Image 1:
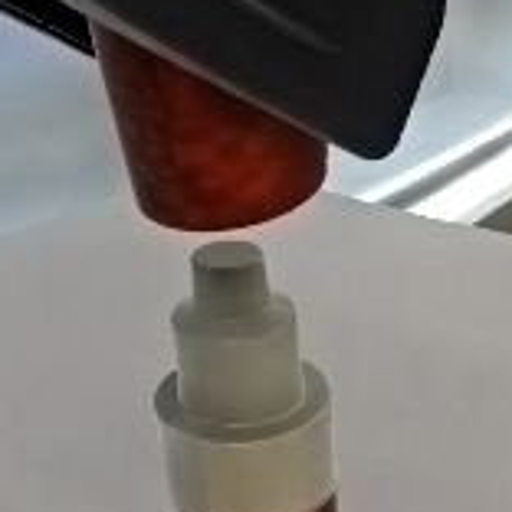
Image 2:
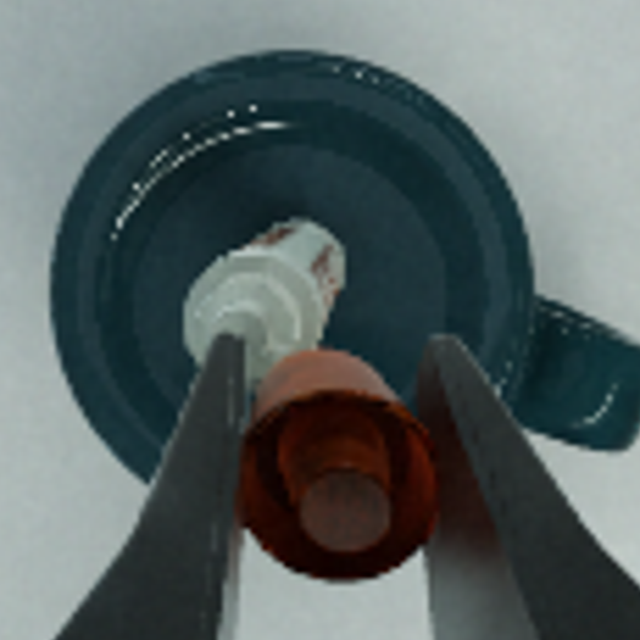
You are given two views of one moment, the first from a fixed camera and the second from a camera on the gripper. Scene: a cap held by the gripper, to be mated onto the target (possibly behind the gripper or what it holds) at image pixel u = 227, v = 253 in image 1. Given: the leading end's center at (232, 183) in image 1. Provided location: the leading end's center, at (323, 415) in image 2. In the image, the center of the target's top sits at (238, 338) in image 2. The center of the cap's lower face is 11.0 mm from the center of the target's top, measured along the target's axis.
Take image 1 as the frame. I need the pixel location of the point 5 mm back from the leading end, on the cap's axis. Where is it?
(221, 123)
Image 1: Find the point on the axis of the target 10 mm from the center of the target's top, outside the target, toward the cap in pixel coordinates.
(220, 150)
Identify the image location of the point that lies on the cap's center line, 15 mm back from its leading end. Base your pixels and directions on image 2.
(325, 467)
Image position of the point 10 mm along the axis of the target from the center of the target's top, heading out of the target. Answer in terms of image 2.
(233, 350)
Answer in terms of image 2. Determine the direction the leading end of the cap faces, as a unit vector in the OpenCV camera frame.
[0.04, -0.34, 0.94]
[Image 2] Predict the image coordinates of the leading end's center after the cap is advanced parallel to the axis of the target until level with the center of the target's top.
(323, 397)
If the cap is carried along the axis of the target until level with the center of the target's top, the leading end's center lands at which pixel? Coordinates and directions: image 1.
(240, 311)
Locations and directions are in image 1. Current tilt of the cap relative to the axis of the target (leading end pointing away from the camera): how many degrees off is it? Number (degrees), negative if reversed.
+6
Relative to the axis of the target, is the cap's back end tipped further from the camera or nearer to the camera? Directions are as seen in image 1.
nearer
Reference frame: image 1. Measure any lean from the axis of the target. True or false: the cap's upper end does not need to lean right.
false
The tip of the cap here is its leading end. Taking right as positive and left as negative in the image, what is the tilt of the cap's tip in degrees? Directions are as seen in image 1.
6°
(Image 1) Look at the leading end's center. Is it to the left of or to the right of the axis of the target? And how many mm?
right, 0.8 mm
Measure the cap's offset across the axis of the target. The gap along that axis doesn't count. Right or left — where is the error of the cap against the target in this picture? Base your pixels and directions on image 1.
Right
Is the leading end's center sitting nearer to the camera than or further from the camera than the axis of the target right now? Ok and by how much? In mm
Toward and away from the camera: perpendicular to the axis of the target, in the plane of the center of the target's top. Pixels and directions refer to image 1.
nearer, 11.5 mm
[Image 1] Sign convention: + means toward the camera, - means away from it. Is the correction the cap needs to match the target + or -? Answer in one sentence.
The correction is -.
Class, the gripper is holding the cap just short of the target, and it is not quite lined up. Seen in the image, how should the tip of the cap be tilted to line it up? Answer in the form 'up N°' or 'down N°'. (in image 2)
down 9°
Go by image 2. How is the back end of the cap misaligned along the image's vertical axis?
Tilted down
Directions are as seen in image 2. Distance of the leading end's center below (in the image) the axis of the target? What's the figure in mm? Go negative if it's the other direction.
+6.6
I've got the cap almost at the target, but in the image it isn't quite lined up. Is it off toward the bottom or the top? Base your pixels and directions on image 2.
bottom
